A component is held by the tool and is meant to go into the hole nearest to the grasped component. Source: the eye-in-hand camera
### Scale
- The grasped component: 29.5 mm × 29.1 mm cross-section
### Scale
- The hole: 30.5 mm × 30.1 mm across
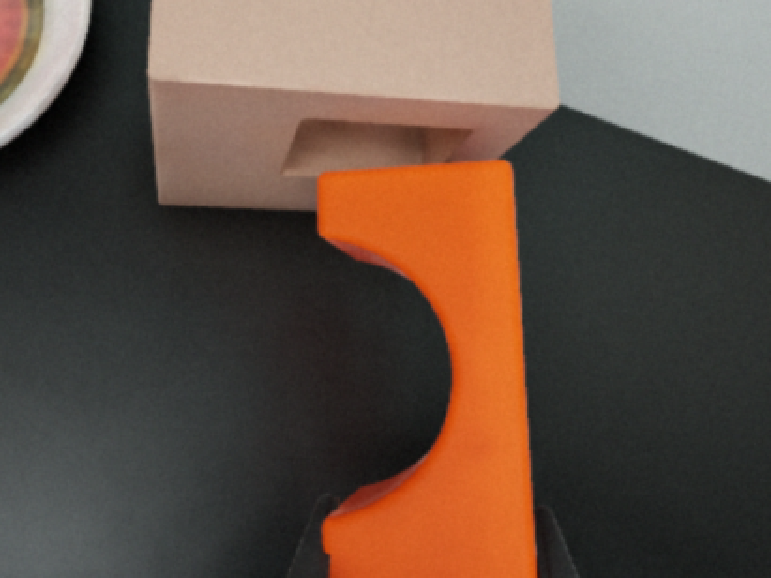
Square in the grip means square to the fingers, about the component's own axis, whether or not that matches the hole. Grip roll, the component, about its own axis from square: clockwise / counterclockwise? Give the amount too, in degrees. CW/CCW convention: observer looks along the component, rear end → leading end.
6 deg counterclockwise

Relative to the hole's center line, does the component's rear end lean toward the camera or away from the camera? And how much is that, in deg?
5 deg away

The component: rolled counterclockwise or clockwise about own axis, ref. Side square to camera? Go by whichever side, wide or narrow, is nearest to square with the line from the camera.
Counterclockwise

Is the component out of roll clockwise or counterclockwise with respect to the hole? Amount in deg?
23 deg counterclockwise

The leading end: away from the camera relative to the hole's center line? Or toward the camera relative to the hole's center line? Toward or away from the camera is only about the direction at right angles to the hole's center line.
Toward

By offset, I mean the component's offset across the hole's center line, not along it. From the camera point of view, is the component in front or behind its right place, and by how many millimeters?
In front, 13.1 mm

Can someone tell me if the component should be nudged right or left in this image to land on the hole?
It should be nudged left.

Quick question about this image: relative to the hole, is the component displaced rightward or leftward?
It's displaced rightward.
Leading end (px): [421, 184]
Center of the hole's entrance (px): [369, 154]
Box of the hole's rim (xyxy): [278, 117, 476, 182]
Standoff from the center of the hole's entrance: 10.3 mm
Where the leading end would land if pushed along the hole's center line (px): [419, 126]
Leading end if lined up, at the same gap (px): [371, 207]
